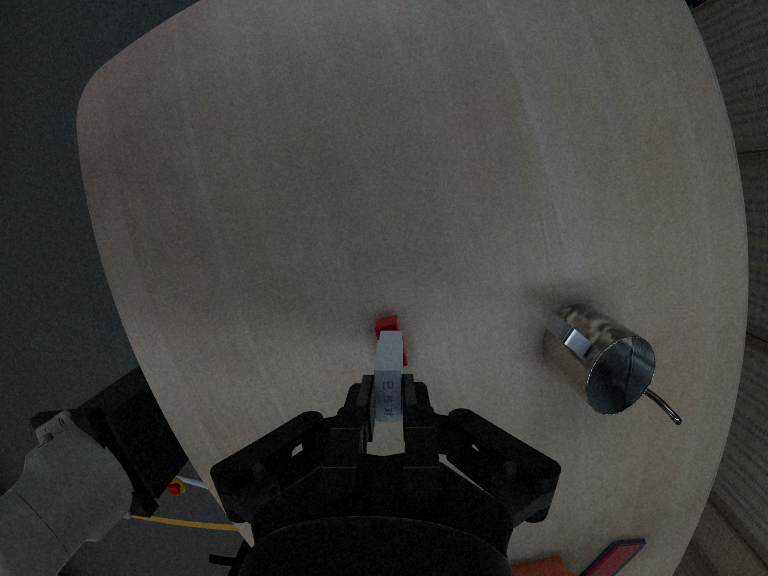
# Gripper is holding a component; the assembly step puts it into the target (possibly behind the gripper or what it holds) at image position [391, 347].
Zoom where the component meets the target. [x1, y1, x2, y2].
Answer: [320, 310, 450, 440]
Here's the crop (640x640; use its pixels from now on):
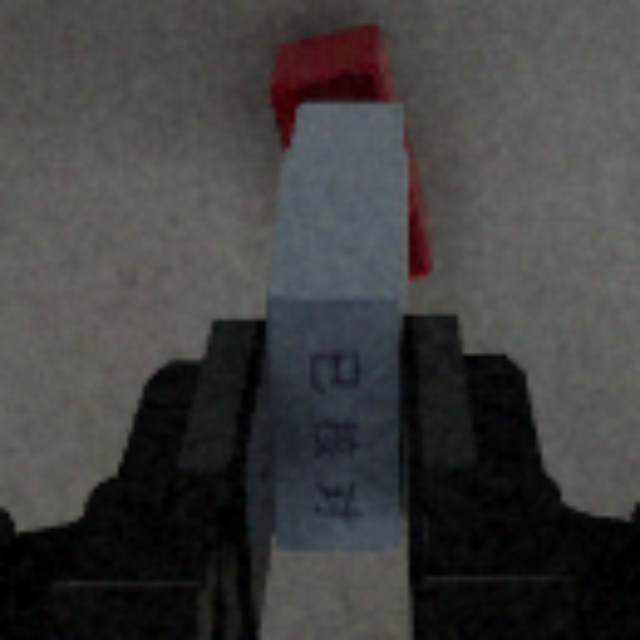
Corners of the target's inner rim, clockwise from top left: [273, 91], [373, 68], [426, 271], [331, 292]
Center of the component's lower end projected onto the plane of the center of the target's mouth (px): [355, 164]
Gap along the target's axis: 20.0 mm
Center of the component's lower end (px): [352, 214]
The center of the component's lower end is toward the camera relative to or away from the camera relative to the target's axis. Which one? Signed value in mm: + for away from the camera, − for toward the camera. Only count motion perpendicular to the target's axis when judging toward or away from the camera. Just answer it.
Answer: -3.3
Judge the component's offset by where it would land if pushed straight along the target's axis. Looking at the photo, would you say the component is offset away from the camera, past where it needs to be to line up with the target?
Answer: No
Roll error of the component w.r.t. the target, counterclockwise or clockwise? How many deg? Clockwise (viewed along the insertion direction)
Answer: Clockwise, 13°
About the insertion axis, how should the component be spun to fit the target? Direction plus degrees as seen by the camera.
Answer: CCW 13°
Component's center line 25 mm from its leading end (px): [347, 288]
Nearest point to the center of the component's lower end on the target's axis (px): [348, 234]
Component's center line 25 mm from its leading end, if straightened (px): [347, 288]
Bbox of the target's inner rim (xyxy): [273, 68, 426, 292]
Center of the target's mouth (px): [351, 183]
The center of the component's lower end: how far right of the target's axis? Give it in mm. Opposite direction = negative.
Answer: 0.5
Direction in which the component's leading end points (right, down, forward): [0.05, -0.22, 0.98]
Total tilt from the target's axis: 0°
